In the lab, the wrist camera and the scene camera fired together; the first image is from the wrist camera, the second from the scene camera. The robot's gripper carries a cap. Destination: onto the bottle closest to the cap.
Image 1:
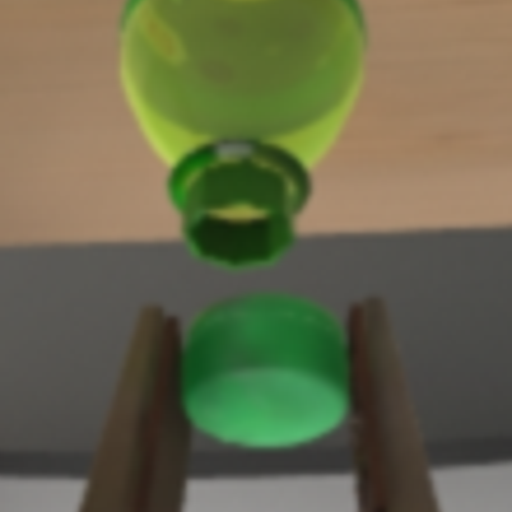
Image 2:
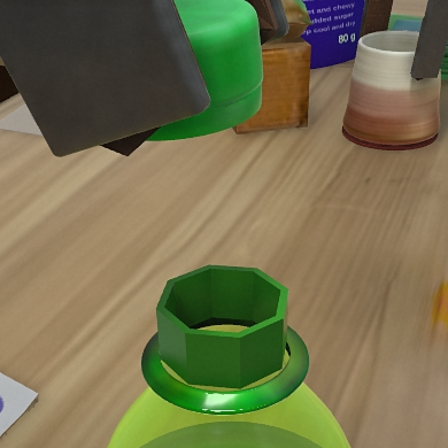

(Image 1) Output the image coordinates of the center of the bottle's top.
(239, 236)
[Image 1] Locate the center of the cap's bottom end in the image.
(266, 340)
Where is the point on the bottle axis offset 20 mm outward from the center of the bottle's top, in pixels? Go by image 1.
(238, 315)
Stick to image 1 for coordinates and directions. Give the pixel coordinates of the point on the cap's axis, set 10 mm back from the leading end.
(265, 386)
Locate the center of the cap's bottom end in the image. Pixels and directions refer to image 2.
(175, 108)
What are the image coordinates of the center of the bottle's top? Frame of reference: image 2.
(223, 298)
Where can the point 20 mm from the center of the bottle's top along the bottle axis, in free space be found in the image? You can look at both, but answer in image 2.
(220, 197)
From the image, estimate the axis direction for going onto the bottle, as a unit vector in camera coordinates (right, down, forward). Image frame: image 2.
[0.02, 0.81, 0.58]
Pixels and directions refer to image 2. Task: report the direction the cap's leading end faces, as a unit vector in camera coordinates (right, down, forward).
[0.08, 0.82, 0.57]
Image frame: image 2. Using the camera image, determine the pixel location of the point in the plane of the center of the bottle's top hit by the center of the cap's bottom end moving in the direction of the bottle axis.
(185, 272)
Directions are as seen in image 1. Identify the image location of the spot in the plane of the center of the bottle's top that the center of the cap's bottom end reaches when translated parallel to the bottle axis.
(264, 205)
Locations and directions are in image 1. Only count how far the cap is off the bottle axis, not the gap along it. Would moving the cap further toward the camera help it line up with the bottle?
No
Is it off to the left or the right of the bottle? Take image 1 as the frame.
right
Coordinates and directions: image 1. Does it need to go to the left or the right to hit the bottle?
left
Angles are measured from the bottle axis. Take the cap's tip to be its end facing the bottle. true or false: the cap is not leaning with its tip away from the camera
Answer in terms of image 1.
false
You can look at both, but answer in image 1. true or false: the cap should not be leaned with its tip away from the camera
true
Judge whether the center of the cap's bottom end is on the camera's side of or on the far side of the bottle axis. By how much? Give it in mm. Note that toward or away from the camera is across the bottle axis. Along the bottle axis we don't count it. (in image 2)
9.6 mm to the far side
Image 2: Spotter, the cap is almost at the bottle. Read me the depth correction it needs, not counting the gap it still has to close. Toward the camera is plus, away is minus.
+9.6 mm
